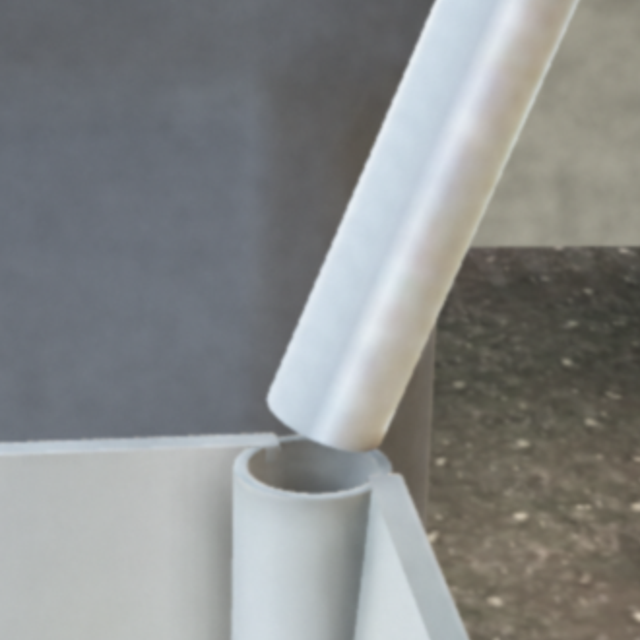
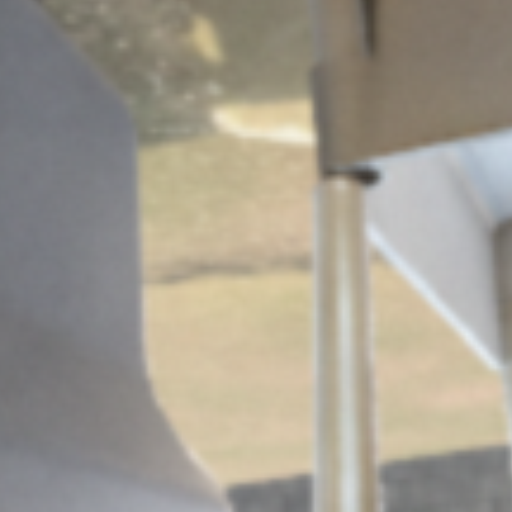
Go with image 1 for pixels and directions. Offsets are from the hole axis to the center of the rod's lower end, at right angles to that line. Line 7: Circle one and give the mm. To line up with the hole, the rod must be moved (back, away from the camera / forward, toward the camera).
Forward, toward the camera, 4.0 mm
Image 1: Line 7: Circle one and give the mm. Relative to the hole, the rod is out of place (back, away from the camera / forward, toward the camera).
Back, away from the camera, 4.0 mm
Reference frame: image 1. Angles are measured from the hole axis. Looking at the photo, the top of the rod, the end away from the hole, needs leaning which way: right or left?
left
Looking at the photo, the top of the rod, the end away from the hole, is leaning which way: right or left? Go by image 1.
right
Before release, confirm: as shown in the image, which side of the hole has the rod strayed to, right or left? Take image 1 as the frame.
Right
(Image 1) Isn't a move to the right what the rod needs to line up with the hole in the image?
No
